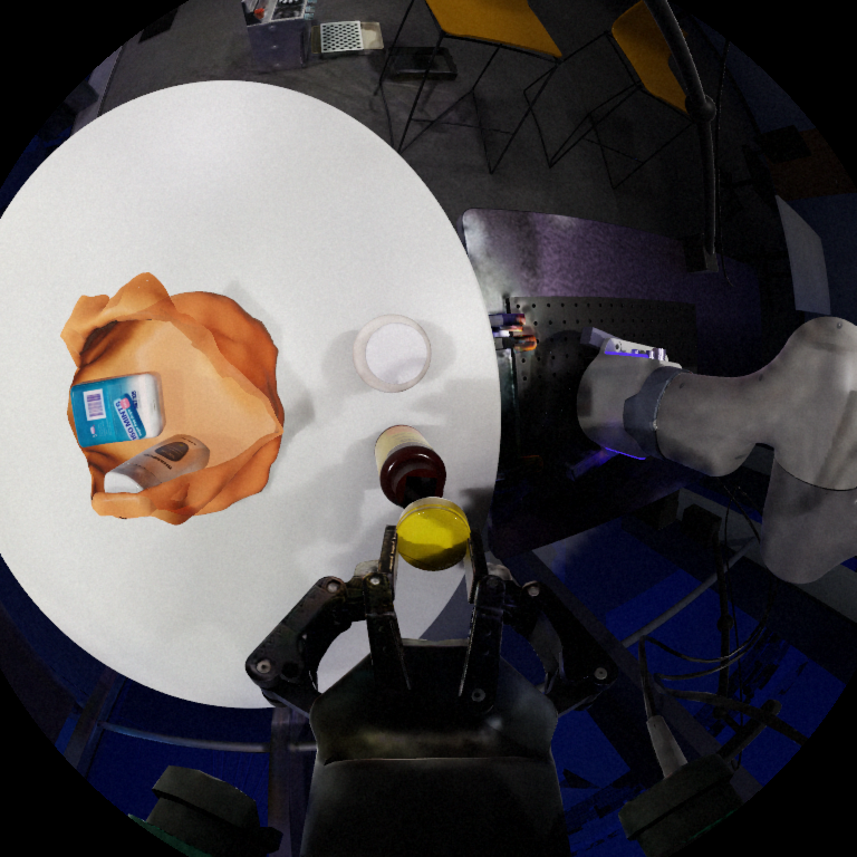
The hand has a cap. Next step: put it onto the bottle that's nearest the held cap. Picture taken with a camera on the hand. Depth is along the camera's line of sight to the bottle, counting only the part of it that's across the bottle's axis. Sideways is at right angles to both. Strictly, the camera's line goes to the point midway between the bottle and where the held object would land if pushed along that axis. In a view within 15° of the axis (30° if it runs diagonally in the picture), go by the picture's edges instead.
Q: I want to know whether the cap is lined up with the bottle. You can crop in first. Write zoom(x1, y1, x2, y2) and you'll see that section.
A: zoom(350, 440, 480, 570)
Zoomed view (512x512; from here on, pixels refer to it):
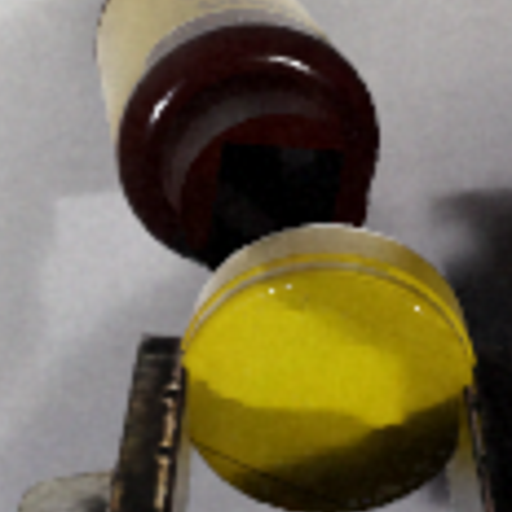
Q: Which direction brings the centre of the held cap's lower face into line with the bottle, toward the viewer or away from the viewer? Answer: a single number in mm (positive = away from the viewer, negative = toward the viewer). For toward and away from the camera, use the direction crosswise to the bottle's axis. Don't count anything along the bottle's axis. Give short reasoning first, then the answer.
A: Leading end at [327, 349], bottle at [275, 203]
Gap along the axis ≈ 41.3 mm
Pushed straight on, it lands at [274, 233]
Its miss has a component of 26.3 px away from the viewer
Scale that way ≈ 5.23 px/mm
Offset = 26.3 / 5.23 = 5.0 mm
Final answer: -5.0
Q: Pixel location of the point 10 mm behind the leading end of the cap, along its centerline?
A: [326, 385]
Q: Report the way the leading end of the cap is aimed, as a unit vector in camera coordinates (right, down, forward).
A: [0.03, -0.23, 0.97]
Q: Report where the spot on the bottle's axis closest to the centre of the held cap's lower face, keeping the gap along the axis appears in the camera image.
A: [329, 316]
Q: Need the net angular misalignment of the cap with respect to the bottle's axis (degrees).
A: 14
